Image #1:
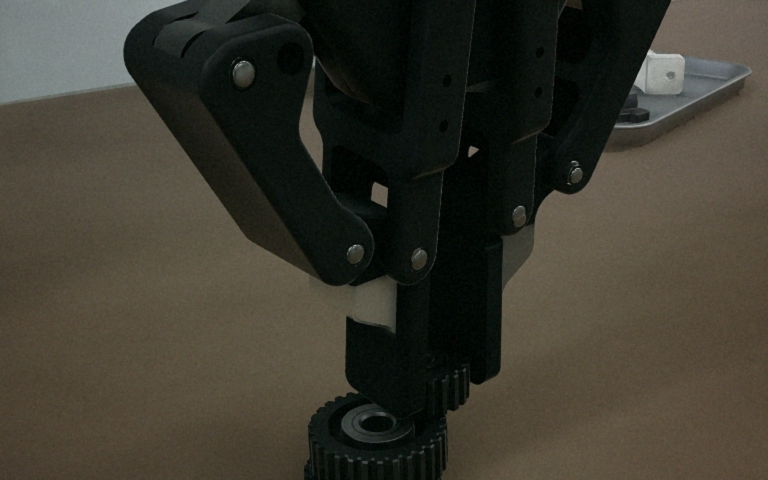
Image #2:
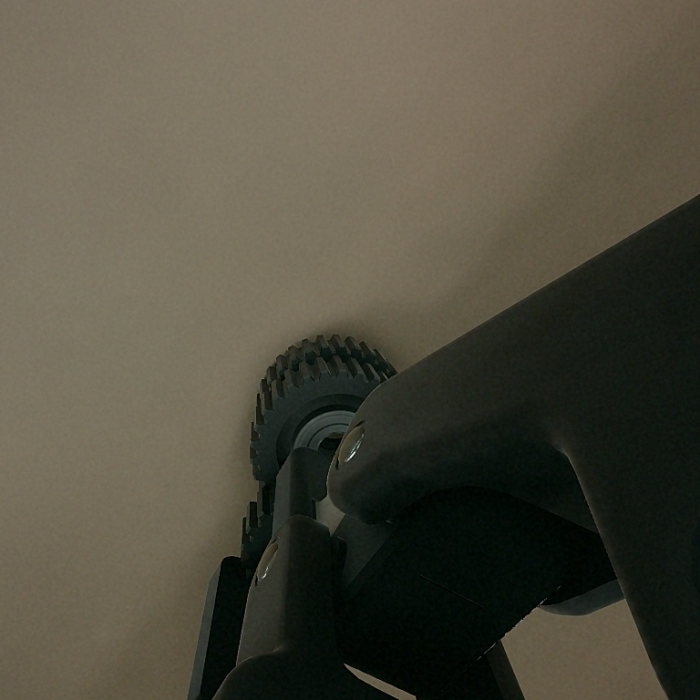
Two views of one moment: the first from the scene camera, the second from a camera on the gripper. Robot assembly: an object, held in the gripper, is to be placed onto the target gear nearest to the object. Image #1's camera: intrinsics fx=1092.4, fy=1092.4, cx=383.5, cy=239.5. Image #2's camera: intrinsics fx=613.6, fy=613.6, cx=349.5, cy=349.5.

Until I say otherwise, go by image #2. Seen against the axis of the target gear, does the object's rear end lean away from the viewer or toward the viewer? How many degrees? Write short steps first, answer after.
Leading end at x=301, y=526
10 mm back along its center line: x=305, y=555
If it were straight, that would be at x=305, y=555
The difference has a component of 0.3 px toward the viewer
At about 5.05 px/mm, that's 0.3 / 5.05 = 0.1 mm
Its rear end leans asin(0.1 / 10) = 1° that way, so its leading end points away from the viewer
=> Toward, 1°
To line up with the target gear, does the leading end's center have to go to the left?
No
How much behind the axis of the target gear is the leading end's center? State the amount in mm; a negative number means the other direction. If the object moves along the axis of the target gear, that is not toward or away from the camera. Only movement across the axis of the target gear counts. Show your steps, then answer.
Image #2: leading end at x=301, y=526, target gear at x=338, y=453
Image #1: leading end at x=423, y=393, target gear at x=377, y=421
Let g be the gap along the axis, d the offset away from image #2's camera, and s the offset to the right in image #2
s ≈ -9.7 mm
In image #2 it looks 10.7 mm out along the axis: 0.42 g + 0.9 d + 0.09 s = 10.7
In image #1 it looks 6.2 mm out along the axis: 0.85 g + 0.52 d + 0.08 s = 6.2
Solving: g = 0.5 mm, d = 12.6 mm
=> 12.6
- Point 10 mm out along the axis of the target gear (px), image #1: x=375, y=384
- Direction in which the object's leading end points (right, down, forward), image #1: [0.03, 0.92, 0.39]
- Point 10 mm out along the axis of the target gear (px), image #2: x=345, y=476
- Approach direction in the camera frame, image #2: [-0.15, -0.24, 0.96]
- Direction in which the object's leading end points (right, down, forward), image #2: [-0.14, -0.23, 0.96]
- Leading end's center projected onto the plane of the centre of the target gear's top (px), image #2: x=301, y=524
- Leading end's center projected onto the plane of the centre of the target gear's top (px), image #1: x=423, y=395
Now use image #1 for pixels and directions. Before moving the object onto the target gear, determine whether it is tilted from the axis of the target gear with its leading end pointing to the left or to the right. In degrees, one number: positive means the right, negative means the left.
0
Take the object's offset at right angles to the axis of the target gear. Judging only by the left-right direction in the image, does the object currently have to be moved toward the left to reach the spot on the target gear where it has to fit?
Yes
